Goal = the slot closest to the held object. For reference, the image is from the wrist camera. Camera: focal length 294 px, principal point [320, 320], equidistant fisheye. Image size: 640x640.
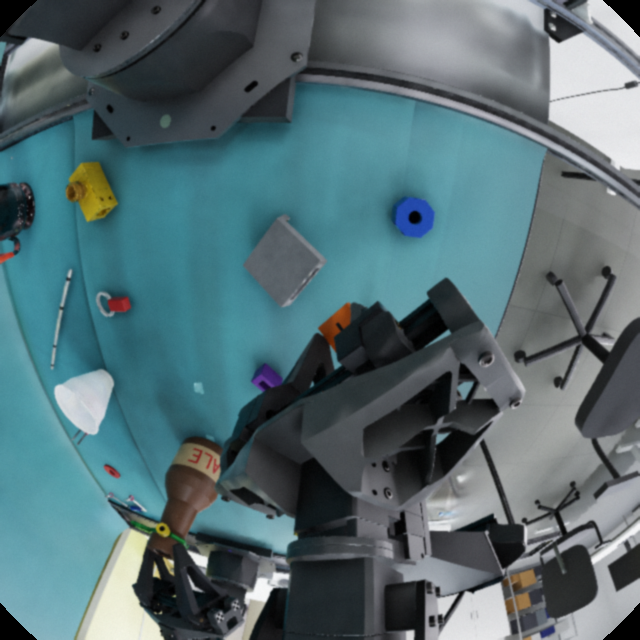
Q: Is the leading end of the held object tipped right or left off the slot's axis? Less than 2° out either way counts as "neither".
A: Right
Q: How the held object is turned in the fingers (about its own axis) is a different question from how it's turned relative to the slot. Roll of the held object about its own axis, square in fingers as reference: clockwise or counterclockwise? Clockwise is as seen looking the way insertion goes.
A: Counterclockwise
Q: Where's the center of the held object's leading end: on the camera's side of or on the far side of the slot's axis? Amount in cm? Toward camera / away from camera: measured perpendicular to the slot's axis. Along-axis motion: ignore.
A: Can't tell exactly from this view: probably between 0.60 cm to the camera's side and 0.50 cm to the far side. I'd look again from closer, or from another side.
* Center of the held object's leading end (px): [332, 315]
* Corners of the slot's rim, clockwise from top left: [316, 268], [319, 268], [293, 299], [289, 300]
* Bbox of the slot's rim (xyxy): [289, 268, 319, 300]
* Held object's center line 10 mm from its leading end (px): [341, 326]
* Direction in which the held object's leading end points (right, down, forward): [-0.59, -0.79, 0.14]
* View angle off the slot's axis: 74°
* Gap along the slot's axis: 3.03 cm
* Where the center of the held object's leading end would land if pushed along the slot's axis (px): [303, 285]
